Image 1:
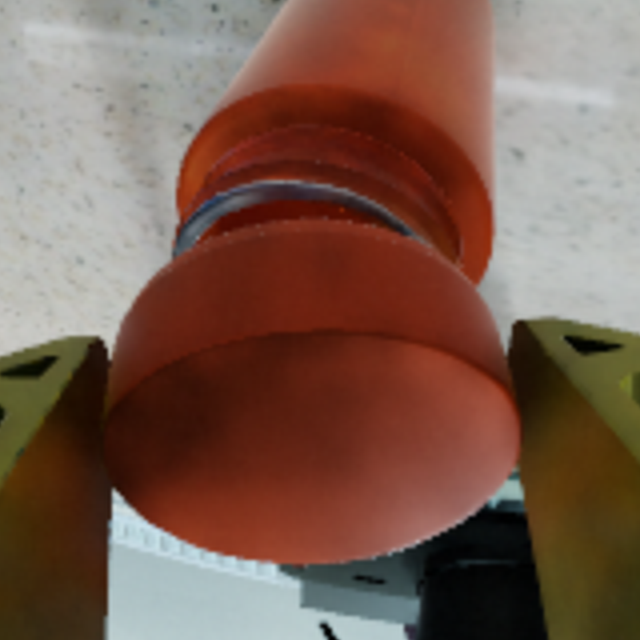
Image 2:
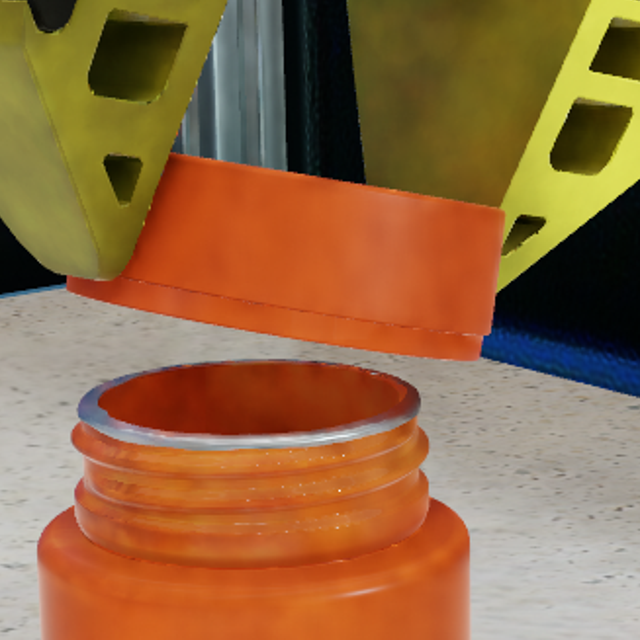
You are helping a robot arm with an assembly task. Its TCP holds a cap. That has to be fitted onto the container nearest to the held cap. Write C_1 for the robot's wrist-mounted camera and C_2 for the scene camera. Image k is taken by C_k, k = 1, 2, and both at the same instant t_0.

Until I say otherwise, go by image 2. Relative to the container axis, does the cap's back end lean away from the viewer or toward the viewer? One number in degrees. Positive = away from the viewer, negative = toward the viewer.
9
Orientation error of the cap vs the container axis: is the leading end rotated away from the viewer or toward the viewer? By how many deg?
toward, 9°
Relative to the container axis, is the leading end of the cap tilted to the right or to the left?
left
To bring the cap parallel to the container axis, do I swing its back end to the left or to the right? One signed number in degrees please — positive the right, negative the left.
-11
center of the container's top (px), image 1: (306, 305)
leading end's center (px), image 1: (307, 363)
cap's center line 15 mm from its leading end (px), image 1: (312, 453)
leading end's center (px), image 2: (271, 324)
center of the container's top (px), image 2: (248, 396)
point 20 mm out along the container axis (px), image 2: (243, 232)
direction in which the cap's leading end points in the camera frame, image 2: [-0.17, 0.99, 0.00]
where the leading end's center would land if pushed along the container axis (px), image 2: (273, 396)
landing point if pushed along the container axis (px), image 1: (320, 318)
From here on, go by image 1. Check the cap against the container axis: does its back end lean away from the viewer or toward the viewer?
toward
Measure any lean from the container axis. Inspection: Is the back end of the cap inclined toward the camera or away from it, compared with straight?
The back end is inclined 4° toward the camera.
